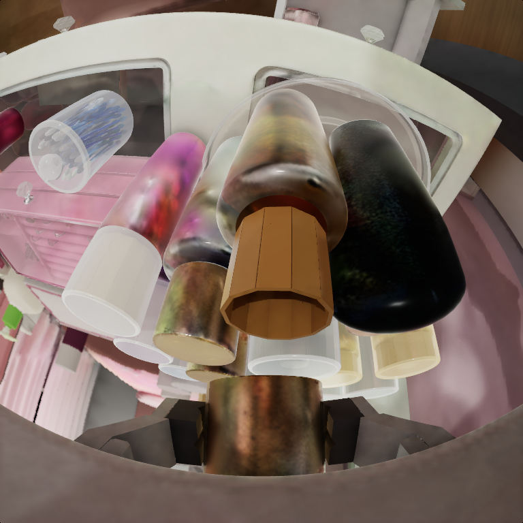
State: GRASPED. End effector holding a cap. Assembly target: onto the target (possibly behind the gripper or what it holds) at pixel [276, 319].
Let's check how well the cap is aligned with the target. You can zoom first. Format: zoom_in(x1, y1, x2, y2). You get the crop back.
zoom_in(130, 180, 440, 490)
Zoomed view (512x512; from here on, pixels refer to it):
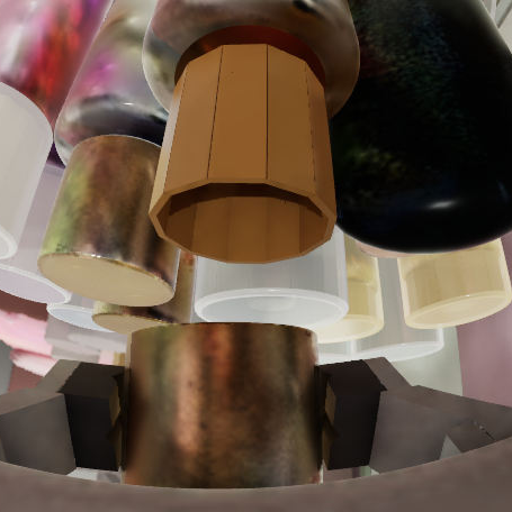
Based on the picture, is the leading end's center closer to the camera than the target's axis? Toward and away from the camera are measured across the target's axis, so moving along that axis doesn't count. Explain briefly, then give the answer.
Leading end at (222, 341), target at (242, 229)
Gap along the axis ≈ 16.5 mm
Pushed straight on, it lands at (227, 271)
Its miss has a component of 42.4 px farther from the camera
Scale that way ≈ 1.94 px/mm
Offset = 42.4 / 1.94 = 21.9 mm
=> No
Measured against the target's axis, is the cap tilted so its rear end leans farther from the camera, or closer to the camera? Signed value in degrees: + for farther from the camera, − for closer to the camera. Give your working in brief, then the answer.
Leading end at (222, 341)
30 mm back along its center line: (222, 478)
If it were straight, that would be at (211, 478)
The difference has a component of 0.4 px farther from the camera
At about 0.58 px/mm, that's 0.4 / 0.58 = 0.7 mm
Its rear end leans asin(0.7 / 30) = 1° that way, so its leading end points closer to the camera
=> +1
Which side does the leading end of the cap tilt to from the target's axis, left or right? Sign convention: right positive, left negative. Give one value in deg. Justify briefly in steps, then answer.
Leading end at (222, 341)
30 mm back along its center line: (222, 478)
If it were straight, that would be at (211, 478)
The difference has a component of 11.3 px right
At about 5.14 px/mm, that's 11.3 / 5.14 = 2.2 mm
Its rear end leans asin(2.2 / 30) = 4° that way, so its leading end points left
=> -4
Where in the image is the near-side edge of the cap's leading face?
(222, 321)
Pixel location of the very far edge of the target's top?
(239, 264)
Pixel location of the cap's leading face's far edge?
(222, 355)
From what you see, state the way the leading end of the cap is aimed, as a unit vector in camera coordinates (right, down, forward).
[0.00, -0.78, 0.62]
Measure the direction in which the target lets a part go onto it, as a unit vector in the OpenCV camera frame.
[0.07, -0.77, 0.64]
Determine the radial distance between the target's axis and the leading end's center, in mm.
22.0 mm
